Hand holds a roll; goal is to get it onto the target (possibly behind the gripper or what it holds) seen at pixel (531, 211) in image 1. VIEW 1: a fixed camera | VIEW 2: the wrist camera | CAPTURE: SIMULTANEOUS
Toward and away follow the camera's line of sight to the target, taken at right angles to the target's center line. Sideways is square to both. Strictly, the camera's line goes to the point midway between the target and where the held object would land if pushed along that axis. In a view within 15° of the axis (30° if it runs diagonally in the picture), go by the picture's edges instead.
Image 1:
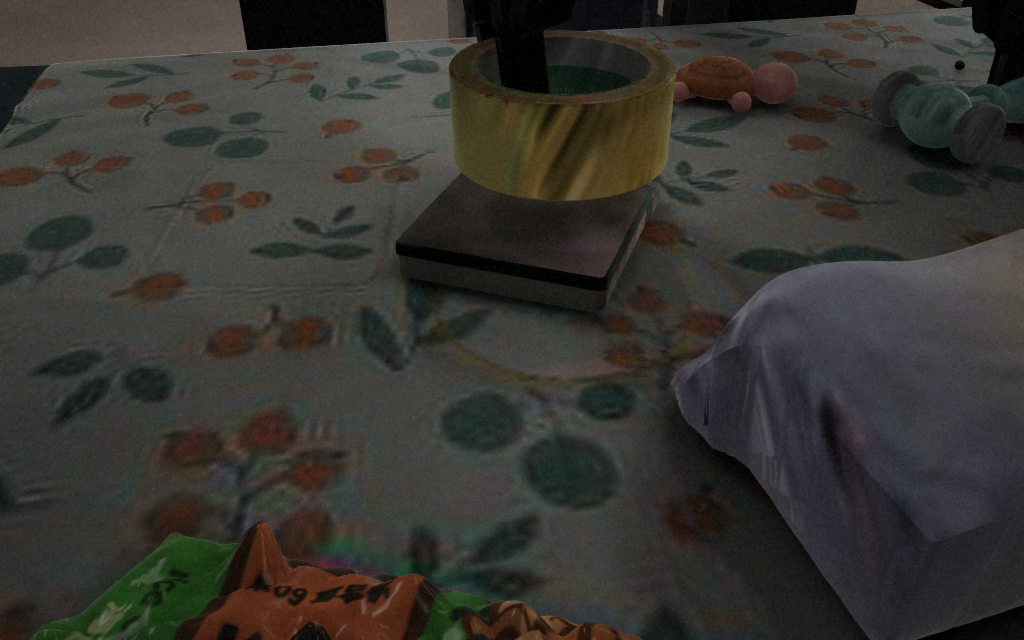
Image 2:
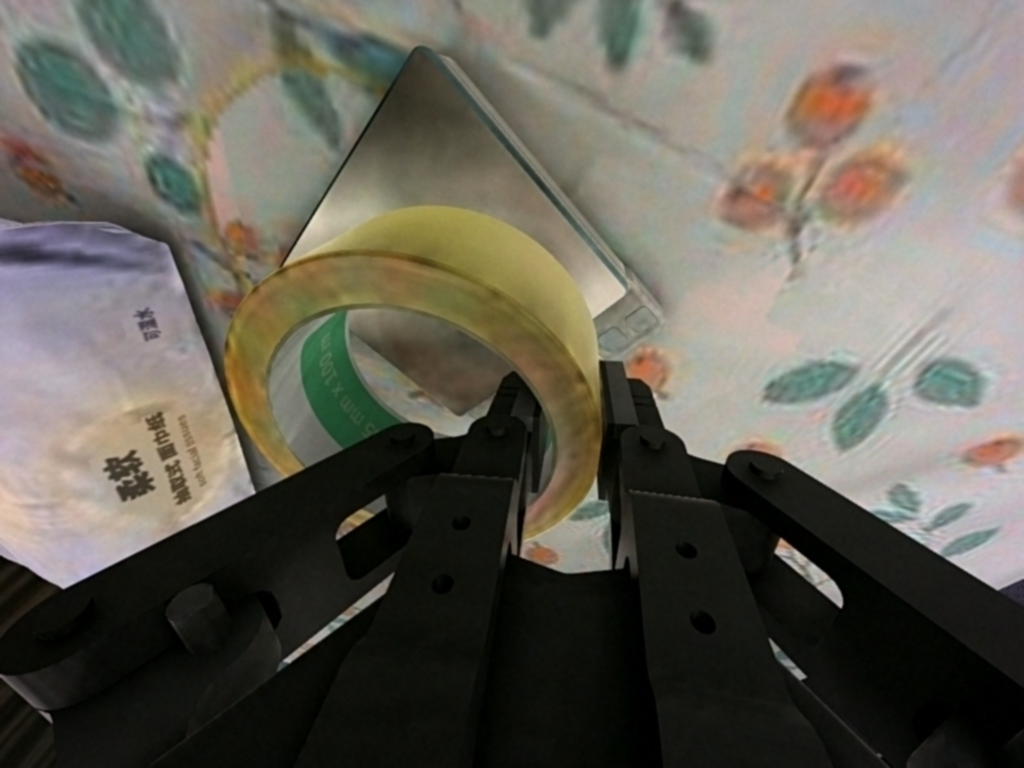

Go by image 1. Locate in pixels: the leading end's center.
(559, 152)
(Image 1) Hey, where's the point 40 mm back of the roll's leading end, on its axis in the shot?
(561, 69)
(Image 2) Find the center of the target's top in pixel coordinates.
(444, 281)
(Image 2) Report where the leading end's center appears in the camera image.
(452, 358)
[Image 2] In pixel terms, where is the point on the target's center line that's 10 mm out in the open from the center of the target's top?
(436, 292)
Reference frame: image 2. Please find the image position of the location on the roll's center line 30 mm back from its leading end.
(424, 411)
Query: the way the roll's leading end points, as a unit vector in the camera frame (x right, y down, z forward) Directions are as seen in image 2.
[0.15, -0.57, 0.80]
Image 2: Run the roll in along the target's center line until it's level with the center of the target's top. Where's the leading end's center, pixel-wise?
(468, 327)
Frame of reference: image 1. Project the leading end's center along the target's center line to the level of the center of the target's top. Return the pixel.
(558, 197)
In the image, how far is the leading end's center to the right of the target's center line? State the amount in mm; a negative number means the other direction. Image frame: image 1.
13
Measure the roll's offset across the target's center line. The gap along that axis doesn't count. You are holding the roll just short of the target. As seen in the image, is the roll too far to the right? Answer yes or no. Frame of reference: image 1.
Yes
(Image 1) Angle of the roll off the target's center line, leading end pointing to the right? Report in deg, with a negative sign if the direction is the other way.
0.4
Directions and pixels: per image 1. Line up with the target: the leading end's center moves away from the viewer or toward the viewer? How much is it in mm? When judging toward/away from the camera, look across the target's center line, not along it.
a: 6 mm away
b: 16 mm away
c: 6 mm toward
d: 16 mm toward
d
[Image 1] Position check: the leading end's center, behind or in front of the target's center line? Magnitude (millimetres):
Behind, 16 mm
